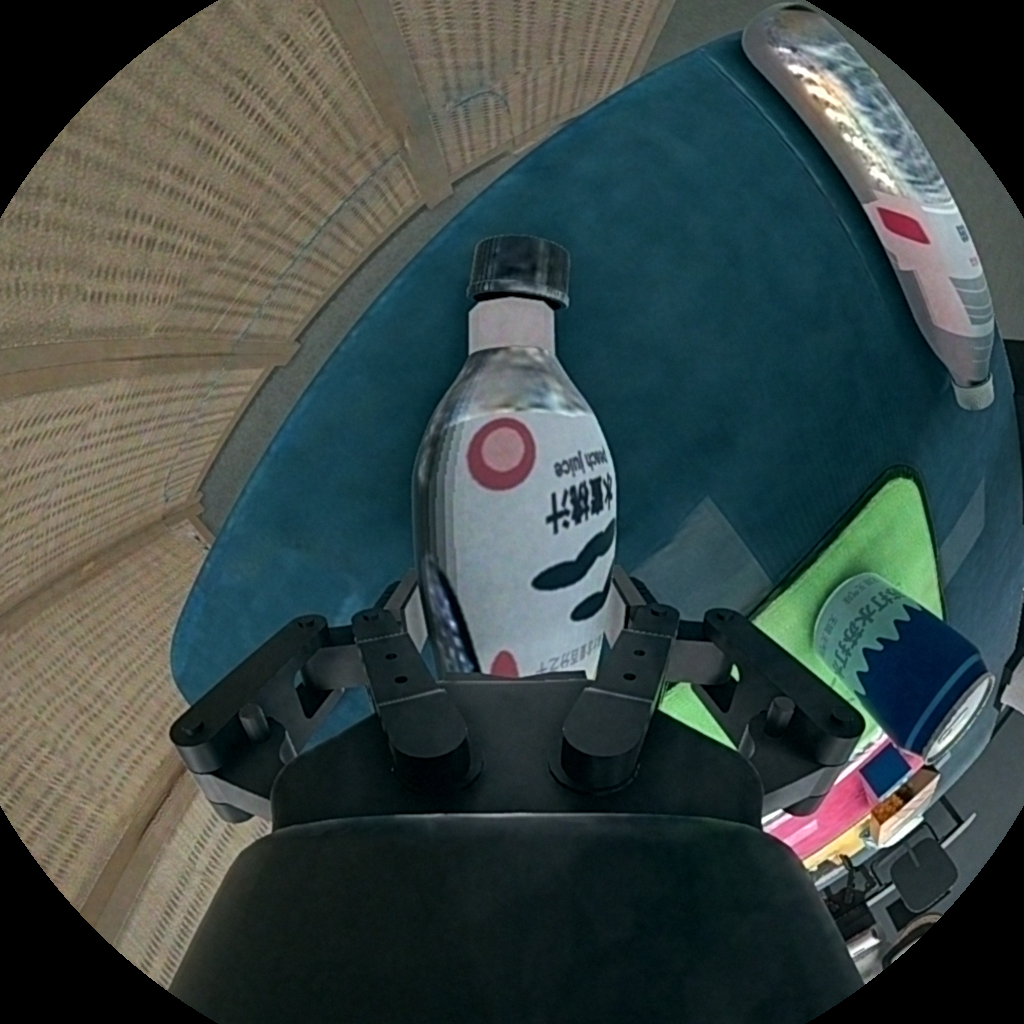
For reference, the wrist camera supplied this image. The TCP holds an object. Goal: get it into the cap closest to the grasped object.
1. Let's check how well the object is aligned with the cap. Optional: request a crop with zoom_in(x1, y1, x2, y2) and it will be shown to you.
zoom_in(340, 240, 740, 640)
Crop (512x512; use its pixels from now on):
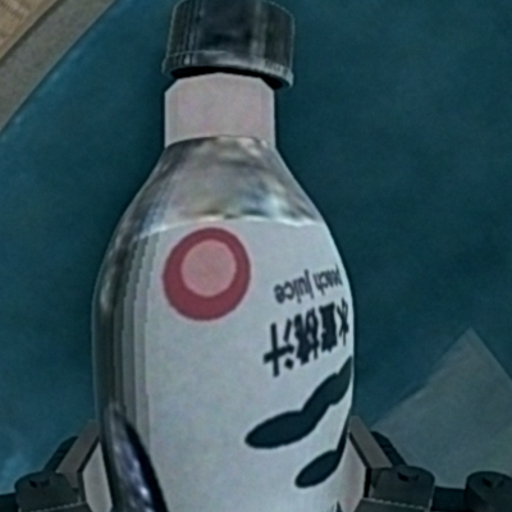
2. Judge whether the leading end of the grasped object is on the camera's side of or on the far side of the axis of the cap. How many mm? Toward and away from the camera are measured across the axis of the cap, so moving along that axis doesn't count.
1.5 mm to the far side
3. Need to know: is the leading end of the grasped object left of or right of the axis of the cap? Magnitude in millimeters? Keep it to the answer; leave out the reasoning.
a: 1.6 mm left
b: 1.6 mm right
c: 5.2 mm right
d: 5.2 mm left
a
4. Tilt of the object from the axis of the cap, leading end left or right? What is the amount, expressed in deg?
7° left
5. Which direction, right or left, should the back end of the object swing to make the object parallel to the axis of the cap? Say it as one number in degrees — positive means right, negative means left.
-7
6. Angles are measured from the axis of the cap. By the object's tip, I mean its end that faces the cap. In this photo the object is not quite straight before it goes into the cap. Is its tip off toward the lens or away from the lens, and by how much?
Away from the lens, 8°
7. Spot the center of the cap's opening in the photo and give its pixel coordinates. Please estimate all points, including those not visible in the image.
[226, 79]
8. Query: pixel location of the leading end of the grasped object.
[219, 90]
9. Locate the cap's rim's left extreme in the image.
[169, 74]
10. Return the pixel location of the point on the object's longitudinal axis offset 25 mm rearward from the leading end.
[220, 182]
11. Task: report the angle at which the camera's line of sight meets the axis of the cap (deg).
78
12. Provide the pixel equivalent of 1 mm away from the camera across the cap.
0.8
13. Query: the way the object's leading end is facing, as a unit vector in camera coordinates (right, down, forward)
[-0.02, -0.98, -0.18]
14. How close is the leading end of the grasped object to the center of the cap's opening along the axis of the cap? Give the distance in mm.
3.1 mm
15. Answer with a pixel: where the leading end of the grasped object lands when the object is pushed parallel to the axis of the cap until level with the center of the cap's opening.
[220, 79]
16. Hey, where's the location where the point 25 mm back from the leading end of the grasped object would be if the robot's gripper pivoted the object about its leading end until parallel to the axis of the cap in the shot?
[209, 183]
